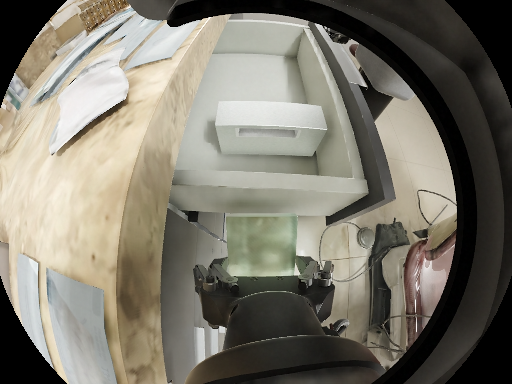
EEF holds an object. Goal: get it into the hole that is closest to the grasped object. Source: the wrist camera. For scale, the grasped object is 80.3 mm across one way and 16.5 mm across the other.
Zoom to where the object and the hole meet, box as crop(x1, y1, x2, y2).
crop(160, 60, 420, 320)
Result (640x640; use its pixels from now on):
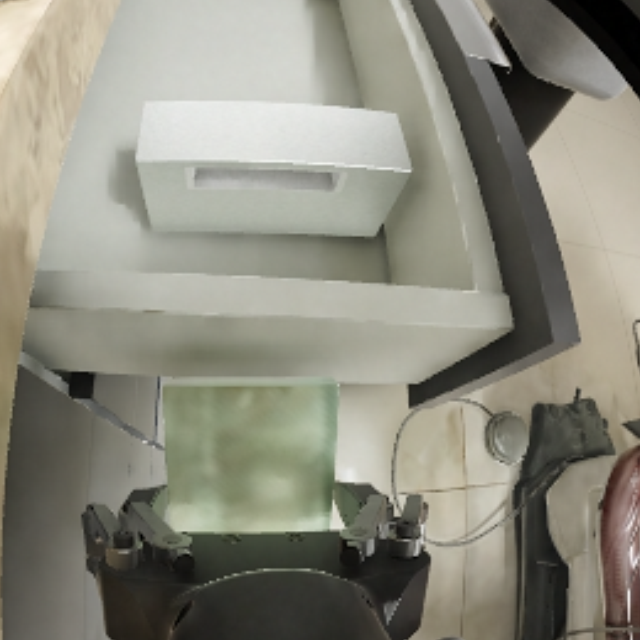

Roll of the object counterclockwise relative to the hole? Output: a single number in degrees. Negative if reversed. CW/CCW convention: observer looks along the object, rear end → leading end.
3

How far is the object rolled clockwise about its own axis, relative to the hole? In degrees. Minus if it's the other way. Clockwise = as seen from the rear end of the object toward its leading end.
-3

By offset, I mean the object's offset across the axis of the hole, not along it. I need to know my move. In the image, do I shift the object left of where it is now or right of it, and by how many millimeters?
Right of it, 11.0 mm

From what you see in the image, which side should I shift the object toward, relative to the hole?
The right

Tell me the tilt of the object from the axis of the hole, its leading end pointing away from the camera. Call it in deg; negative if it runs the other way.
-26

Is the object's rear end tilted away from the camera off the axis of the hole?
Yes
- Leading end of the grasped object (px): x=250, y=381
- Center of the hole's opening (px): x=266, y=179
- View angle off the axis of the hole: 52°
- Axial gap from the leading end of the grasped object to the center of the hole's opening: 11.40 cm
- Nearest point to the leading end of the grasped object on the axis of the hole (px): x=274, y=380
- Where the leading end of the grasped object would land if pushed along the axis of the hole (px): x=247, y=179
